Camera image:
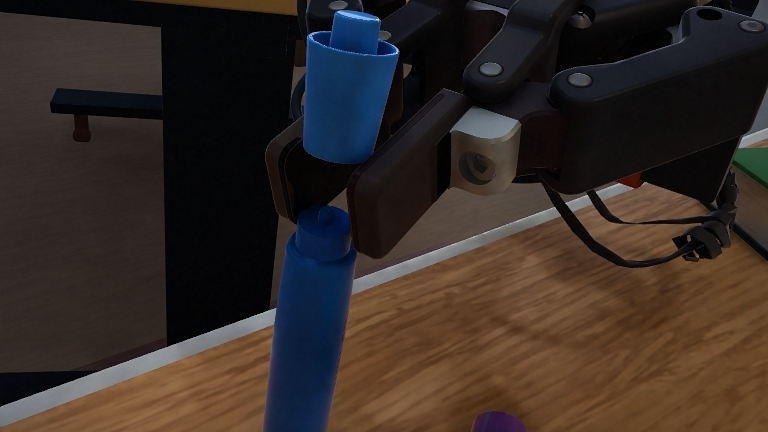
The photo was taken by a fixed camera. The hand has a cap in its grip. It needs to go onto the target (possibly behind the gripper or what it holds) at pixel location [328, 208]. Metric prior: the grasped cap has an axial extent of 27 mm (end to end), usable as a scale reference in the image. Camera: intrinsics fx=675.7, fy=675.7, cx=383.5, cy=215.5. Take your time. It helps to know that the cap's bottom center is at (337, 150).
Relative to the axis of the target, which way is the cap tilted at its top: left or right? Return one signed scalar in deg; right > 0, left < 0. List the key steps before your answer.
Bottom at (337, 150)
20 mm back along its center line: (352, 53)
If it were straight, that would be at (351, 58)
The difference has a component of 0.1 px right
At about 5.28 px/mm, that's 0.1 / 5.28 = 0.0 mm
Its top leans asin(0.0 / 20) = 0° that way
So: 0
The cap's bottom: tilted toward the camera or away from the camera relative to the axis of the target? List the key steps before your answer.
Bottom at (337, 150)
20 mm back along its center line: (352, 53)
If it were straight, that would be at (351, 58)
The difference has a component of 6.2 px away from the camera
At about 2.01 px/mm, that's 6.2 / 2.01 = 3.1 mm
Its top leans asin(3.1 / 20) = 9° that way, so its bottom points toward the camera
So: toward
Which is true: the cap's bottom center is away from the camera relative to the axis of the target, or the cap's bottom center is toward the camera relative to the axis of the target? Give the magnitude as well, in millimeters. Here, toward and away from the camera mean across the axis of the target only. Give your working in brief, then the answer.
Bottom at (337, 150), target at (328, 208)
Gap along the axis ≈ 14.3 mm
Pushed straight on, it lands at (329, 207)
Its miss has a component of 0.8 px away from the camera
Scale that way ≈ 2.62 px/mm
Offset = 0.8 / 2.62 = 0.3 mm
So: away, 0.3 mm
